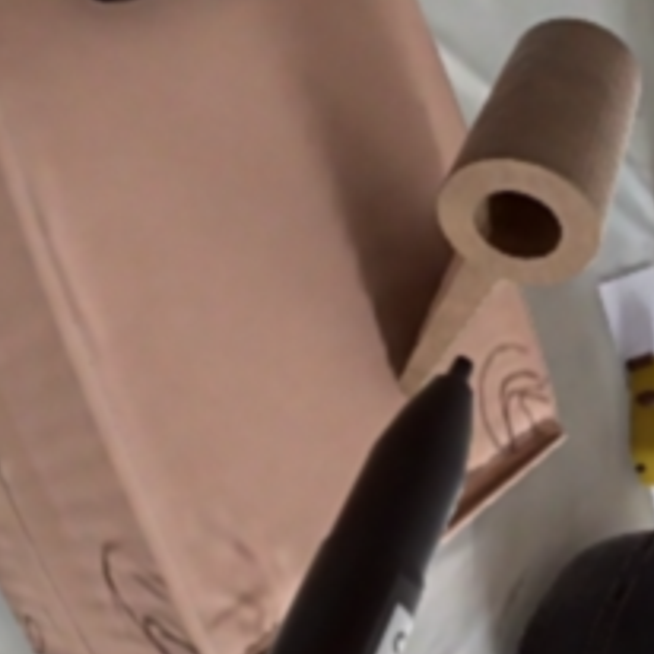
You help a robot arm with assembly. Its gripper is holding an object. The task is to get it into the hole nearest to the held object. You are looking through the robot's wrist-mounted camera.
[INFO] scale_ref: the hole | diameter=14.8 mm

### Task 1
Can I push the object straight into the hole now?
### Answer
Not yet. Tilt the object's tail end 2 degrees right and 3 degrees to the far side, pivoting on its leading end. Move the object 7.9 mm to the near side. Then slide it straight in.
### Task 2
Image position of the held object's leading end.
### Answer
x=466, y=356
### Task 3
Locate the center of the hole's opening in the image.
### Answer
x=517, y=226
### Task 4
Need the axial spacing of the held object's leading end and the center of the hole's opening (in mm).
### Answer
23.1
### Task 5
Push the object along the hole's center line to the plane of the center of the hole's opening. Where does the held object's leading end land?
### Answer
x=505, y=256
